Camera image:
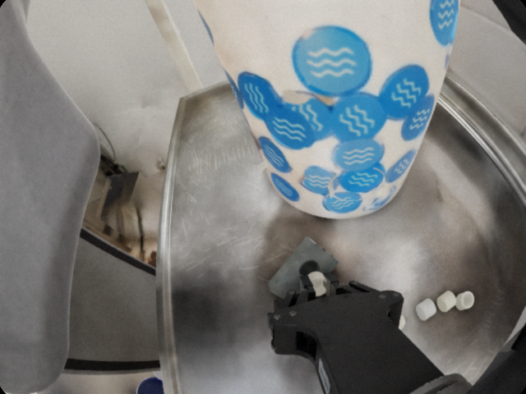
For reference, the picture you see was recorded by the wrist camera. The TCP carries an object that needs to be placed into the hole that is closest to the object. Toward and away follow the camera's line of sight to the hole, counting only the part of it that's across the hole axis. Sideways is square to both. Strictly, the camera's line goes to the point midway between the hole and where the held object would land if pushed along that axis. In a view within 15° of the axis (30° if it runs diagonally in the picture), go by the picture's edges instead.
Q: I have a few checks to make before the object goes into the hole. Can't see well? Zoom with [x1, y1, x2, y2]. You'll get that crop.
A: [260, 220, 360, 320]
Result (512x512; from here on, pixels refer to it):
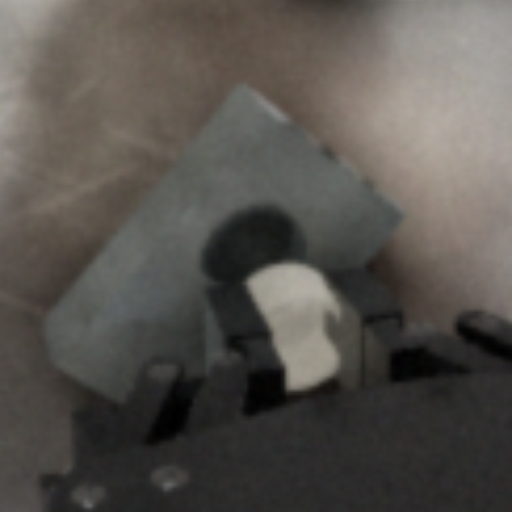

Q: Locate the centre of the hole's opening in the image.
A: (254, 256)

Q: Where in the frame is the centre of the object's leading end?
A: (280, 306)

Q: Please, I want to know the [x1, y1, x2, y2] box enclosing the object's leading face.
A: [228, 260, 330, 350]

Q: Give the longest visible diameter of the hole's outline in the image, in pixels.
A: 110

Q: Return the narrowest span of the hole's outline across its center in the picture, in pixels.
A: 93

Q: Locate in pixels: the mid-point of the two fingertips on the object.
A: (287, 324)

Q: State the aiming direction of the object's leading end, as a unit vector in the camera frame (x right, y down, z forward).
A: [-0.03, -0.13, 0.99]

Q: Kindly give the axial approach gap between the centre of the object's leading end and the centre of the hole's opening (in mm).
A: 1

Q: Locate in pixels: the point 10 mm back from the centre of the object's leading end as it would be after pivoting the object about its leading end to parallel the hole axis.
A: (296, 331)

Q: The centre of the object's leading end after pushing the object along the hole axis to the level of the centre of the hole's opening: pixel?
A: (279, 305)

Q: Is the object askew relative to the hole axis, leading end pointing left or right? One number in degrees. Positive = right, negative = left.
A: 3

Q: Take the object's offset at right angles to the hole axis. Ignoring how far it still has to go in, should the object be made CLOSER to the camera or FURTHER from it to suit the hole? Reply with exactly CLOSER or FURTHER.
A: CLOSER

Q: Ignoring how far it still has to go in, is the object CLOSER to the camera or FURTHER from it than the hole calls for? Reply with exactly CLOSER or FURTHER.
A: FURTHER
